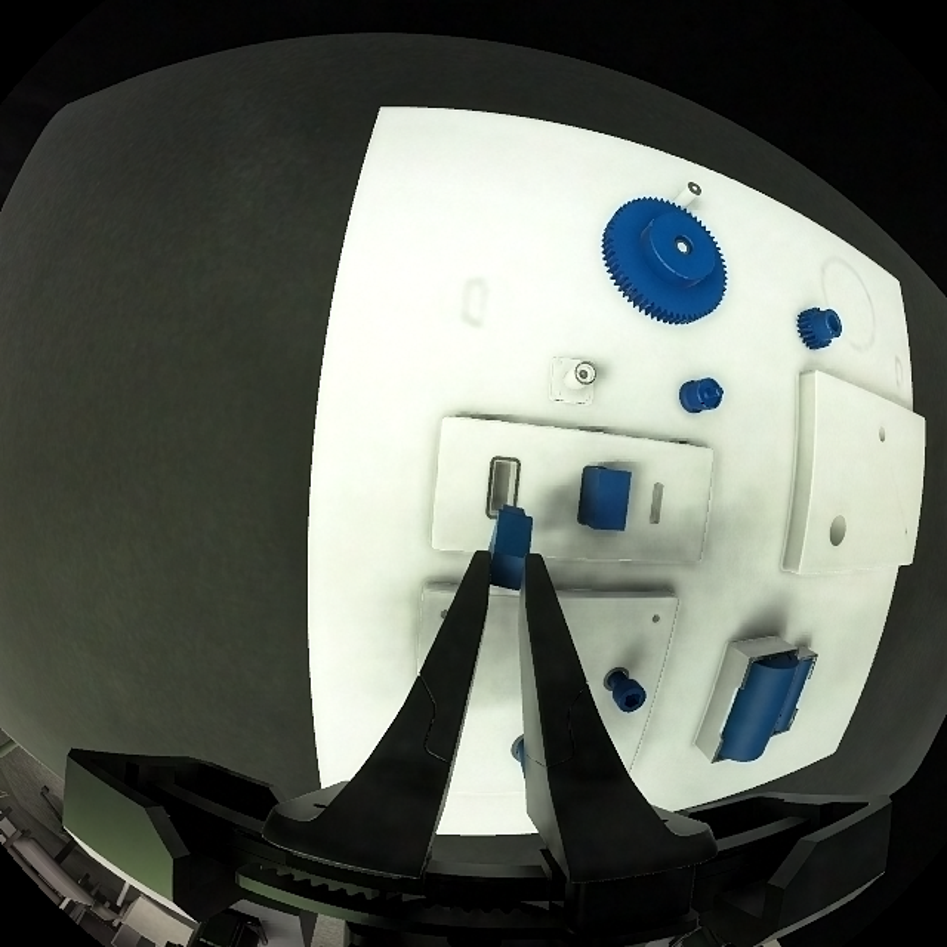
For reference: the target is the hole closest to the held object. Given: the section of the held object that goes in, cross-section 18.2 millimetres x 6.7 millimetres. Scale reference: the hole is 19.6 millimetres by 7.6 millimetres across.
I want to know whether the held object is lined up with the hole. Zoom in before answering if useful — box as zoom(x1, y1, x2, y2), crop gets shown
zoom(400, 430, 590, 620)
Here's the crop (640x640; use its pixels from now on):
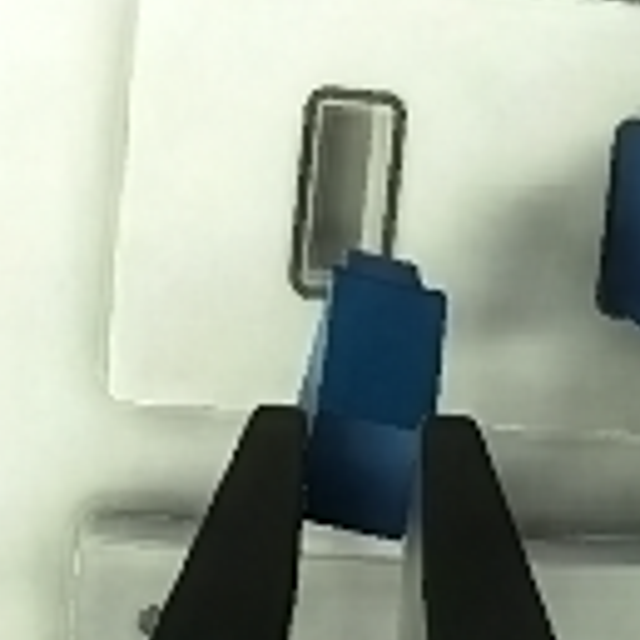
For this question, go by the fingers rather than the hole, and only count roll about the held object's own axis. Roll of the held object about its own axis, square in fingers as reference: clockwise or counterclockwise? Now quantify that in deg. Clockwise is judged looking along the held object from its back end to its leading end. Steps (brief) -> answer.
Across its leading end, its midline runs from (323, 337) to (393, 353)
Square in the fingers, that would run from (322, 343) to (394, 347)
So it's rolled about 10° clockwise
So: clockwise, 10°
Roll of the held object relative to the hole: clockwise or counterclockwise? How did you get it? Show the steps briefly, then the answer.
Across its leading end, its midline runs from (323, 337) to (393, 353)
Matched to the hole, that would run from (322, 341) to (394, 349)
So it's rolled about 8° clockwise
So: clockwise
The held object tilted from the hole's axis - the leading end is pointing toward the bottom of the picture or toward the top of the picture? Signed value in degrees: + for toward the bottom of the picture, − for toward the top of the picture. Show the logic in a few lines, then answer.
Leading end at (358, 345)
20 mm back along its center line: (359, 443)
If it were straight, that would be at (393, 394)
The difference has a component of 50.1 px toward the bottom of the picture
At about 12.23 px/mm, that's 50.1 / 12.23 = 4.1 mm
Its back end leans asin(4.1 / 20) = 12° that way, so its leading end points toward the top of the picture
So: -12
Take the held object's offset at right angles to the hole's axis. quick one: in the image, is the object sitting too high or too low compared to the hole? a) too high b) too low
b
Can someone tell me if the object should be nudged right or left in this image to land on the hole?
It should be nudged right.
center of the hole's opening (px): (347, 195)
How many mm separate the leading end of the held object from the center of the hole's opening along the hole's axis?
Unclear when looking along the axis: roughly 19 to 36 mm. A look from the side would settle it.
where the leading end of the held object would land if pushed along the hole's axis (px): (326, 302)
